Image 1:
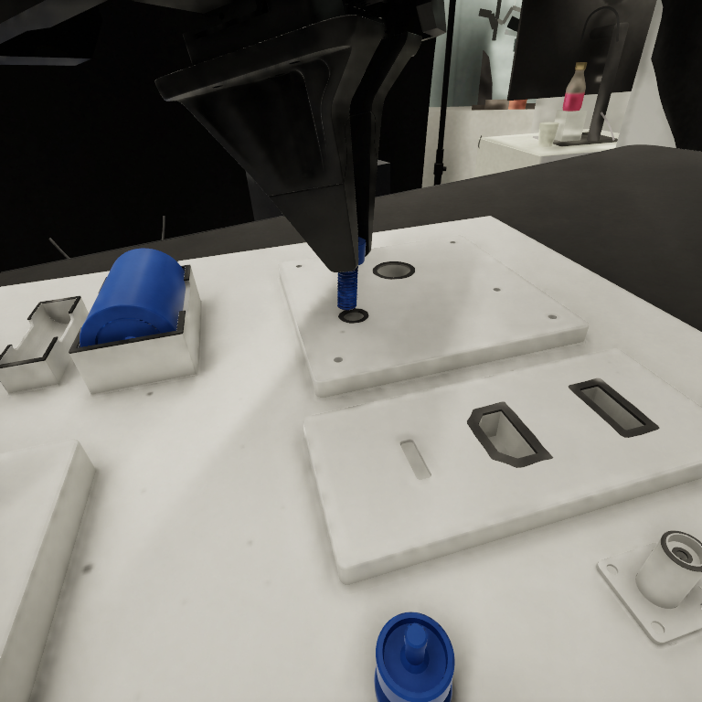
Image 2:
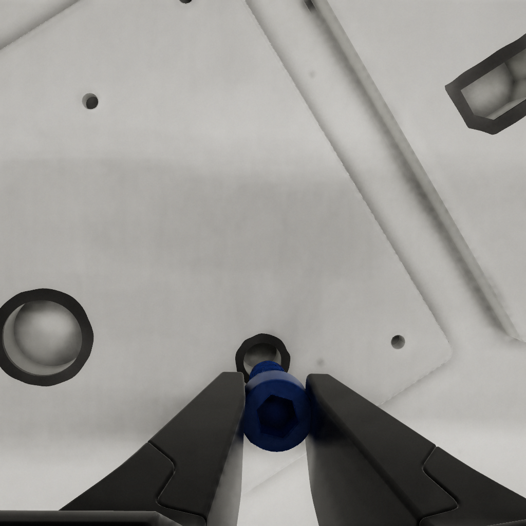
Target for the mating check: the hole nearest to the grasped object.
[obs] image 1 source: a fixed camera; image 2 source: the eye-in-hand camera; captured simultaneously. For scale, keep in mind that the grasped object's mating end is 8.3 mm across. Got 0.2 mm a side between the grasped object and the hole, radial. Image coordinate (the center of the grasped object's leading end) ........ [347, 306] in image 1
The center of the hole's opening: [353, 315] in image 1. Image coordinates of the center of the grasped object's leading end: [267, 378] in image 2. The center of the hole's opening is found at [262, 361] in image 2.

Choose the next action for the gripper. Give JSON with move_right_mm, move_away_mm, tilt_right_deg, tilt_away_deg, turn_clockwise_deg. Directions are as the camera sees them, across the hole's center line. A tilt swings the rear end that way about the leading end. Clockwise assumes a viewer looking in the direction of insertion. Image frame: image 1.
{"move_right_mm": 2.6, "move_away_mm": -0.2, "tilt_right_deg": -5, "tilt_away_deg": -1, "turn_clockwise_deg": 0}
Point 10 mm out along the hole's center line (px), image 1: [352, 294]
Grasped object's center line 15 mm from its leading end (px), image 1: [348, 273]
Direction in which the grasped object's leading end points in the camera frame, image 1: [-0.04, 0.83, 0.56]
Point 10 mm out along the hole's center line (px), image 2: [267, 374]
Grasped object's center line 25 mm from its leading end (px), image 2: [276, 409]
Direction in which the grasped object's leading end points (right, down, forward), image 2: [-0.06, -0.03, 1.00]
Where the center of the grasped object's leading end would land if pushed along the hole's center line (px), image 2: [265, 372]
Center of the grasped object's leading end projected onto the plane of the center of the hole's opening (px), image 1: [347, 315]
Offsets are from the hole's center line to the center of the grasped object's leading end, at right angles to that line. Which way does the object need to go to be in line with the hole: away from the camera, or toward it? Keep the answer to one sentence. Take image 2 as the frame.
It needs to go toward the camera.
